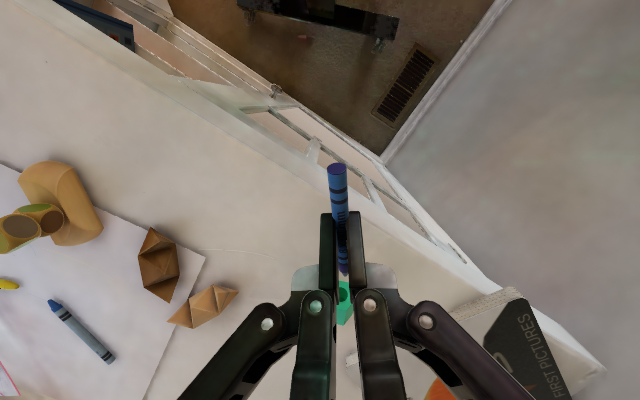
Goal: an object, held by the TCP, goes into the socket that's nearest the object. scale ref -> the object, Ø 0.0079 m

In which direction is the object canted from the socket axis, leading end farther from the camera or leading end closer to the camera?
closer
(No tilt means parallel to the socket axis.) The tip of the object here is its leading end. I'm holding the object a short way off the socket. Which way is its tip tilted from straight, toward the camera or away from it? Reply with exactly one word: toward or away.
toward
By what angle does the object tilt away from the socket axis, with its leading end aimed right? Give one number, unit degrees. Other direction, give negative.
6
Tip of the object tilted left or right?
Right
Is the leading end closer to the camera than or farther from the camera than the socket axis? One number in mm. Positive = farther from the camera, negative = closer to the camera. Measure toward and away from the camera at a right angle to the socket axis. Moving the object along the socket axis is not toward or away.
0.4
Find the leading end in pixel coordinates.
(345, 275)
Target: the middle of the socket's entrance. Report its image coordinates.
(340, 294)
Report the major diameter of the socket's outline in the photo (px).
15 px
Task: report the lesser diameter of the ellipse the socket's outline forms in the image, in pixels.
14 px
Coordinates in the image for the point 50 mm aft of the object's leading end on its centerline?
(341, 225)
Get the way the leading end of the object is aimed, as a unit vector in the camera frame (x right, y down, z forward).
[0.11, 0.70, 0.71]
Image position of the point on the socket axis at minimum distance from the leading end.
(342, 275)
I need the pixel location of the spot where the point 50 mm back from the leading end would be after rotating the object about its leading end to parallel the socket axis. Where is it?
(350, 234)
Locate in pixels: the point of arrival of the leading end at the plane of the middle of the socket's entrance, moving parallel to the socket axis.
(342, 294)
